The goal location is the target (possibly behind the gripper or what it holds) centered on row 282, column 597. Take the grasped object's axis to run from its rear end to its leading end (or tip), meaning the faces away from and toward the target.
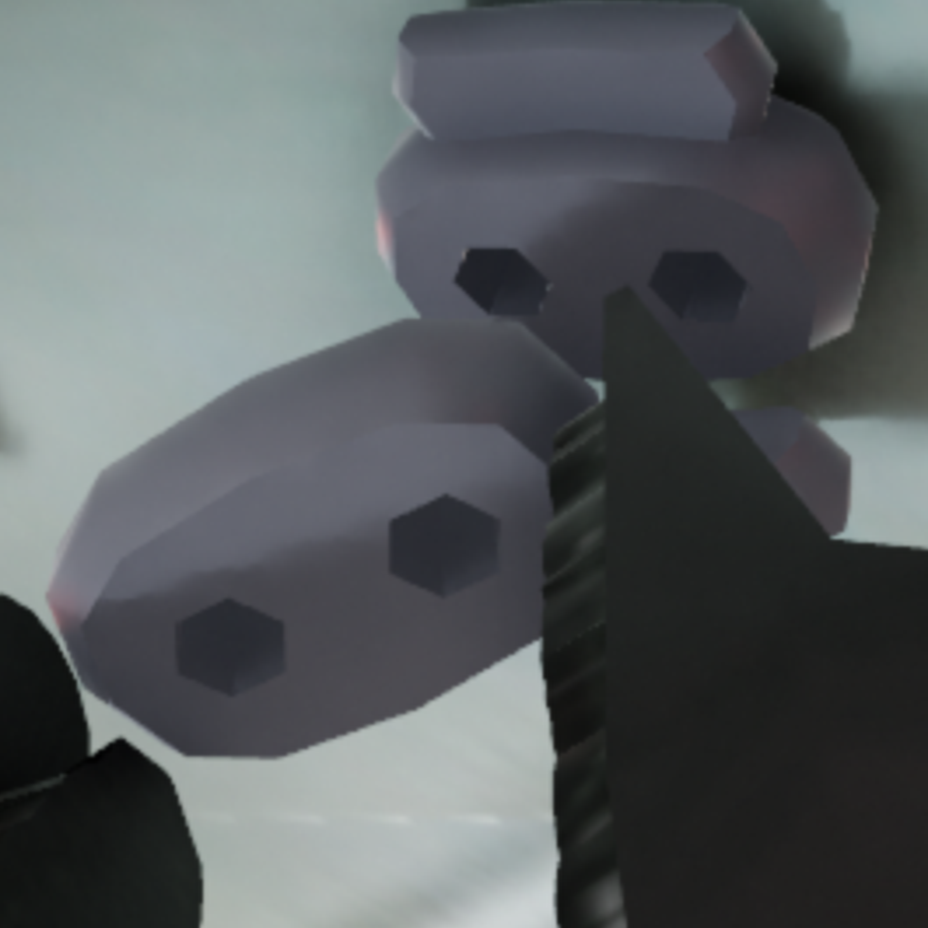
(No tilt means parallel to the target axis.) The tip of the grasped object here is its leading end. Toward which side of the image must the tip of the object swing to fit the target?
Right

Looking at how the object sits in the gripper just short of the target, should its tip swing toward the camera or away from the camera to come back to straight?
Its tip should swing 21° toward the camera.

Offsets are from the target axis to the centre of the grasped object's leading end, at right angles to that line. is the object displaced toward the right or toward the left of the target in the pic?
toward the left

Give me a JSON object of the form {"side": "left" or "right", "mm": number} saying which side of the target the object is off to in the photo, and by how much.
{"side": "left", "mm": 6.5}

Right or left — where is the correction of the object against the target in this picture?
Right
